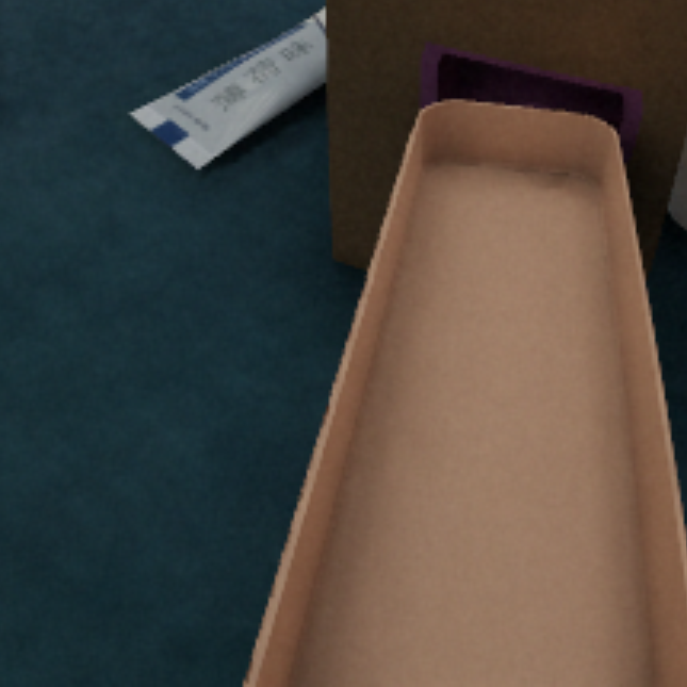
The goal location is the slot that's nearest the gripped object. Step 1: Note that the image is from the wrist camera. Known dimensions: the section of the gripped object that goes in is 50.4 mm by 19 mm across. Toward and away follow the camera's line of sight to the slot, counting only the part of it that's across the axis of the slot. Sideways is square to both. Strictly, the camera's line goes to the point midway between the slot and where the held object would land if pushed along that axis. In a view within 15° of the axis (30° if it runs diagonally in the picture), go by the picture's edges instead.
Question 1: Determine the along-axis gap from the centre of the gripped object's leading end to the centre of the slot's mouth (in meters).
0.0118 m
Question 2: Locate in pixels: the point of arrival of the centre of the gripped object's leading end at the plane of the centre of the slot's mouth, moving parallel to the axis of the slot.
[528, 112]
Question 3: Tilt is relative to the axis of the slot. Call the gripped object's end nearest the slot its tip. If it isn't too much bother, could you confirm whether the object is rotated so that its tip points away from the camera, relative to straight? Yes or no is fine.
Yes
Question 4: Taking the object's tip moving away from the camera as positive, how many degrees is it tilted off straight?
9.9°
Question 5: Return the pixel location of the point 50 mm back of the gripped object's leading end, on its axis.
[508, 256]
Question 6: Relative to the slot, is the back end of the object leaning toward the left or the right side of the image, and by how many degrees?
Toward the right side, 12.0 degrees
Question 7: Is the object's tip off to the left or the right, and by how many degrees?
The left, 12.0°
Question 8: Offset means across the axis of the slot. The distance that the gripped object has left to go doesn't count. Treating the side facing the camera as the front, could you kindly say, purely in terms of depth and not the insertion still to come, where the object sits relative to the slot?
Behind it
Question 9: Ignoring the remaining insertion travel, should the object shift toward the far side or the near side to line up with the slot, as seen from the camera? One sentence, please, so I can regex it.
It should shift toward the near side.
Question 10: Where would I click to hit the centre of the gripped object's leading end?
[515, 135]
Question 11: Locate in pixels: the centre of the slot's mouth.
[526, 105]
